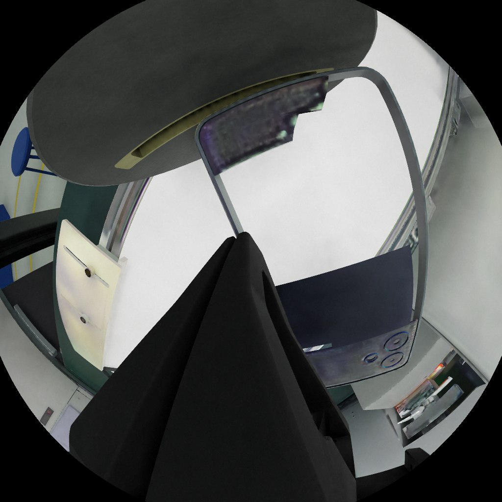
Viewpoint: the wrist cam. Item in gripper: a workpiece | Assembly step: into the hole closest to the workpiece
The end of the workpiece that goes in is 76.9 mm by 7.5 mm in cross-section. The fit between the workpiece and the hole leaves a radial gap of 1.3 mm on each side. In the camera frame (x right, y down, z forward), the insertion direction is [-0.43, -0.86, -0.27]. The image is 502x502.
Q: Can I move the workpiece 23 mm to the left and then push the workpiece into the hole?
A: Not yet. Tilt the workpiece's back end 3° to the right, pivoting on its leading end. Turn it 14° clockwise, as seen from its back end. Then make that move, and push it straight in.
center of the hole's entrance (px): (223, 104)
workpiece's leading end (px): (285, 84)
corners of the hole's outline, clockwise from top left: (129, 154), (318, 70), (310, 82), (142, 158)
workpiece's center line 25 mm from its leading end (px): (314, 144)
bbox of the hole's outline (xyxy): [129, 70, 318, 158]
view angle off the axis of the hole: 62°
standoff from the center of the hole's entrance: 4 mm
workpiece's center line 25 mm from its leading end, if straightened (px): (318, 143)
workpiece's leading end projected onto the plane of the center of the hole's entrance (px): (279, 76)
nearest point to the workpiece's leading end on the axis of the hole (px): (228, 112)
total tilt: 3°
